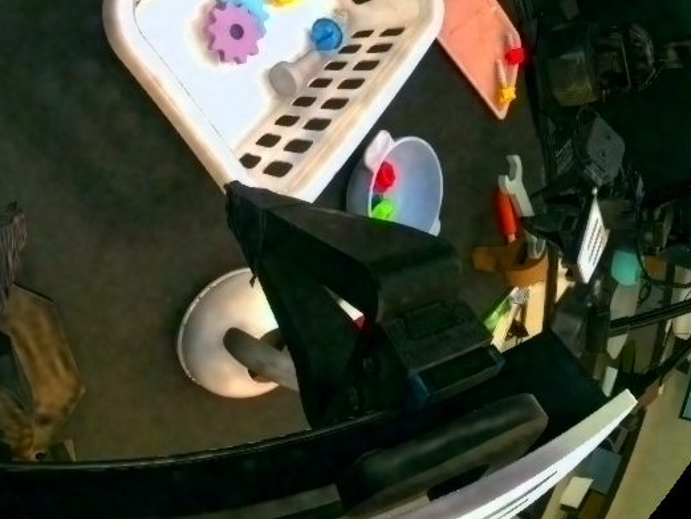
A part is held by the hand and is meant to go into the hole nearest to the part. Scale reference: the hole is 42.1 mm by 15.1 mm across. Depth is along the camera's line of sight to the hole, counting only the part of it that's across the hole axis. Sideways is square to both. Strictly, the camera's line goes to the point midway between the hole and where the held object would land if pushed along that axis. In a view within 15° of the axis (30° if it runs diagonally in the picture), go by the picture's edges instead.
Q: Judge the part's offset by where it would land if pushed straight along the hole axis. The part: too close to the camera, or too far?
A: Too close
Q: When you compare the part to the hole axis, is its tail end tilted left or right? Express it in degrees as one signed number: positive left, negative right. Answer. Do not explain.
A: 10
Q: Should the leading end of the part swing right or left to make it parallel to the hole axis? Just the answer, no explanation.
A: left
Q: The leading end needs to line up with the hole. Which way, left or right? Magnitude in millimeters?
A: left, 23.5 mm
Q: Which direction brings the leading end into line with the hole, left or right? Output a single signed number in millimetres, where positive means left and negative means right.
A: 23.5
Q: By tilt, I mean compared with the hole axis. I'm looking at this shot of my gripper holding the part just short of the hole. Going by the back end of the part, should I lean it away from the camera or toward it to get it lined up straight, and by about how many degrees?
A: Away from the camera, 13°
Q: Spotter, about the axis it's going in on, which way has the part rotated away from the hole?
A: Clockwise
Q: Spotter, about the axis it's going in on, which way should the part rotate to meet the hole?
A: Counterclockwise
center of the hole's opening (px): (523, 253)
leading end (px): (539, 251)
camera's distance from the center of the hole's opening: 71.5 cm
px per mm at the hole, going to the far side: 0.5
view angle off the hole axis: 51°
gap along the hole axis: 7.1 mm
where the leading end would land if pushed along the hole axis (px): (540, 255)
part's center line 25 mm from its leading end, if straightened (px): (538, 236)
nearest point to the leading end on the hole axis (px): (522, 248)
